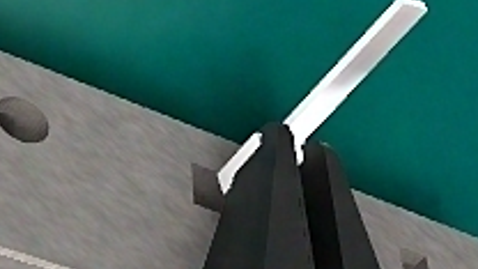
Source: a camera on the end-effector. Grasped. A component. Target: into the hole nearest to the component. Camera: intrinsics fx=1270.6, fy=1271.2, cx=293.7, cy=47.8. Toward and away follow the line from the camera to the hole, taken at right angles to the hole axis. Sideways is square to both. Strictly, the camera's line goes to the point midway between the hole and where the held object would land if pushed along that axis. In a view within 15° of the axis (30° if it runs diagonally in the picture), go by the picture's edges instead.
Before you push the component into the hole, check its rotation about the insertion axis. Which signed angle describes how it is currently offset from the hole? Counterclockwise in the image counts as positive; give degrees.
+14°

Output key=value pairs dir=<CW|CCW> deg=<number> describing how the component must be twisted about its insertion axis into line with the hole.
dir=CW deg=14
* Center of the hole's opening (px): (234, 198)

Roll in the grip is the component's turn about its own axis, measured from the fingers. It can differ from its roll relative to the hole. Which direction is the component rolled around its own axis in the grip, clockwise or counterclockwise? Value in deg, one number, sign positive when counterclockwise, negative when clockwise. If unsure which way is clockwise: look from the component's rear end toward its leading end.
13
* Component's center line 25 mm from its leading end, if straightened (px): (395, 27)
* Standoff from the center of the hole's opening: 2 mm

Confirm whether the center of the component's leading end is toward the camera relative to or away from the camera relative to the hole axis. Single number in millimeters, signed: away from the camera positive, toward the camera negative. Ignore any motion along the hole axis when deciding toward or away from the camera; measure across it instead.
0
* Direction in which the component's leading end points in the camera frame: [-0.57, 0.64, 0.51]
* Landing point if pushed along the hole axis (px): (238, 199)
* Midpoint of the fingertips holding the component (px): (287, 121)
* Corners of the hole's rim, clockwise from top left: (191, 162), (272, 192), (277, 234), (193, 203)
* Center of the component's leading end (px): (247, 188)
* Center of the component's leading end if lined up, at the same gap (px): (244, 187)
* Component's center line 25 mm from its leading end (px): (396, 30)
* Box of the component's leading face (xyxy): [217, 174, 277, 202]
